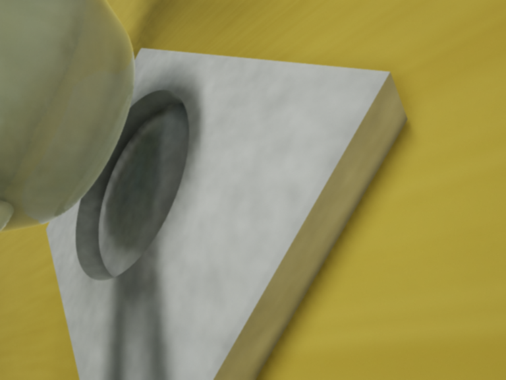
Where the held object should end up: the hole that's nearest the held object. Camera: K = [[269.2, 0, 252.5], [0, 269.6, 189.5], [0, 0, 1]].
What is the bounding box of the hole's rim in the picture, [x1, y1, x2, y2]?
[75, 90, 188, 279]

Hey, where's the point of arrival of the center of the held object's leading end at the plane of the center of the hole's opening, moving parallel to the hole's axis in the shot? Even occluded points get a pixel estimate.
(135, 150)

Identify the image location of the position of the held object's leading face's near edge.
(123, 138)

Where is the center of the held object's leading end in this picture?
(87, 128)

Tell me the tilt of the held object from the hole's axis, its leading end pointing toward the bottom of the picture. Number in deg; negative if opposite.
-1.2

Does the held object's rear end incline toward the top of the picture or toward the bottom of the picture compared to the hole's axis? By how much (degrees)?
down, 1.2°

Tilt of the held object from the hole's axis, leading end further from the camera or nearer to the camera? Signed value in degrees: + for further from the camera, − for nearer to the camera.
1.5

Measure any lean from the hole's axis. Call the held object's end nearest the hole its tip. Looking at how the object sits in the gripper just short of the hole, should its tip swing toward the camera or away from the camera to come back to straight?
Its tip should swing 1.5° toward the camera.

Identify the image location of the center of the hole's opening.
(123, 177)

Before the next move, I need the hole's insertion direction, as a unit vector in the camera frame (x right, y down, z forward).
[0.61, 0.30, 0.74]

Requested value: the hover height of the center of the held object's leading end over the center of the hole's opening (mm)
19.5 mm

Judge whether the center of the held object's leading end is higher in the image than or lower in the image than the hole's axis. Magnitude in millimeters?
higher, 12.8 mm

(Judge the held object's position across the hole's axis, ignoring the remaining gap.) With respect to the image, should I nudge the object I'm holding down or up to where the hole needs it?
down
